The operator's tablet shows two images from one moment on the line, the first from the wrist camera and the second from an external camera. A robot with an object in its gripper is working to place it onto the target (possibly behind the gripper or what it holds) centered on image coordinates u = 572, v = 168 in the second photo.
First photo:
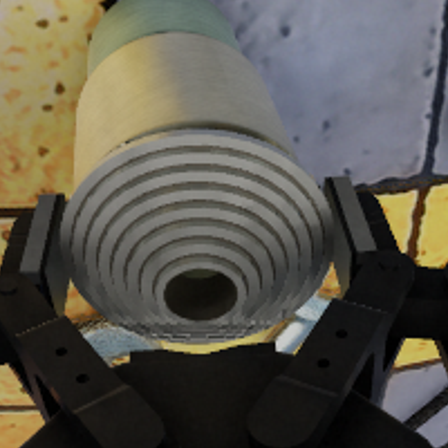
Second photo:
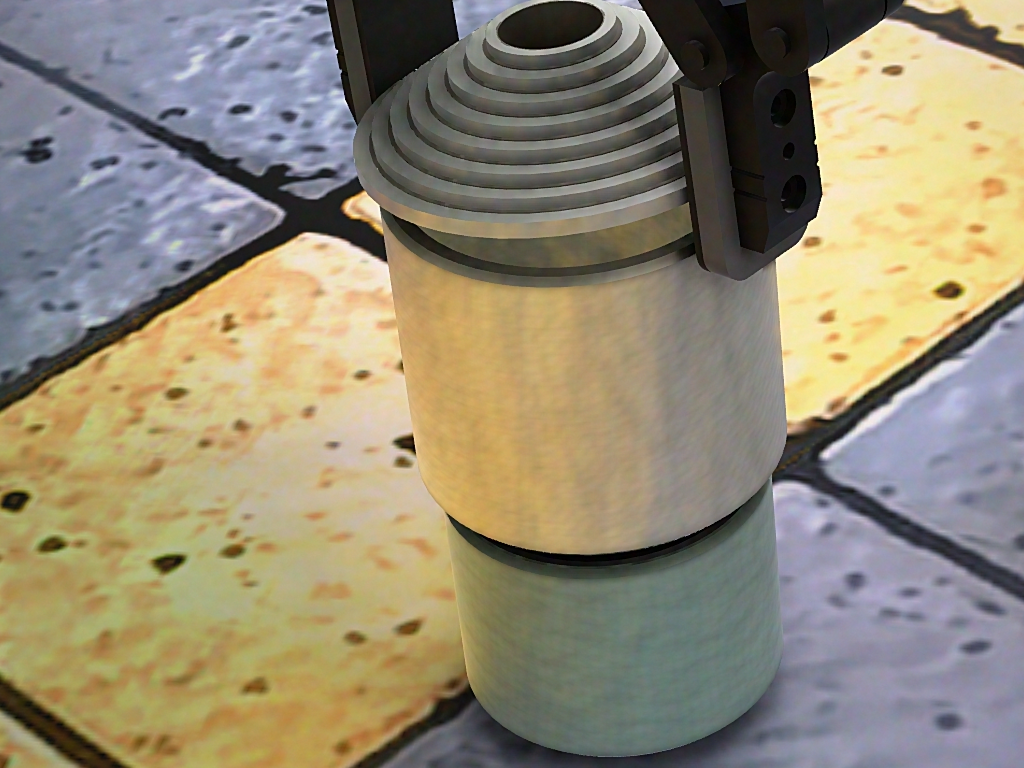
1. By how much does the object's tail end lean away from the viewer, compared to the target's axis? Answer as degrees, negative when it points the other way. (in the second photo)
+5
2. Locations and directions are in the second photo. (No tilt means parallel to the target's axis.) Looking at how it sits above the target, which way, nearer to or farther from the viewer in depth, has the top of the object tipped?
Away from the viewer
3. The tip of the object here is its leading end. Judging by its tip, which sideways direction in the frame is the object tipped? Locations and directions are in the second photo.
Right
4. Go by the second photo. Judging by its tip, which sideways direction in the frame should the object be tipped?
Left
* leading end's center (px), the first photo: [197, 244]
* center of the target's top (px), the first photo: [195, 227]
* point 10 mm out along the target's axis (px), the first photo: [199, 249]
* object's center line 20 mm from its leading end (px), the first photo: [200, 293]
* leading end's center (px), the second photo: [567, 132]
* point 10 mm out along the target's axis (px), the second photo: [567, 120]
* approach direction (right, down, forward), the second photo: [0.10, 0.80, 0.59]
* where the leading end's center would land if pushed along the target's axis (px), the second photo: [571, 168]
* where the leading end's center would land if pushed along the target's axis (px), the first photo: [194, 227]
